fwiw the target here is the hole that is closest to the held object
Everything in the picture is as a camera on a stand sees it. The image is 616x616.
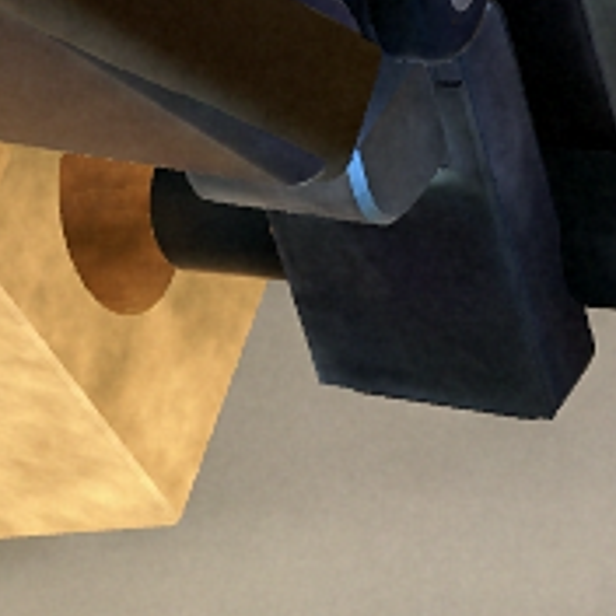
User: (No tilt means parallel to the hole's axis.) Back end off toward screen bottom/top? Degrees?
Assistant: Toward screen bottom, 8.3°

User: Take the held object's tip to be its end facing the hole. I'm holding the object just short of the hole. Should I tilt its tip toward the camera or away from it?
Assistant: Toward the camera.
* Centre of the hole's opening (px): (121, 203)
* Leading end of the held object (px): (191, 196)
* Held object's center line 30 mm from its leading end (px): (508, 222)
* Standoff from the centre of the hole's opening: 6.5 mm
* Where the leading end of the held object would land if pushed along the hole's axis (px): (122, 203)
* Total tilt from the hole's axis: 8.7°
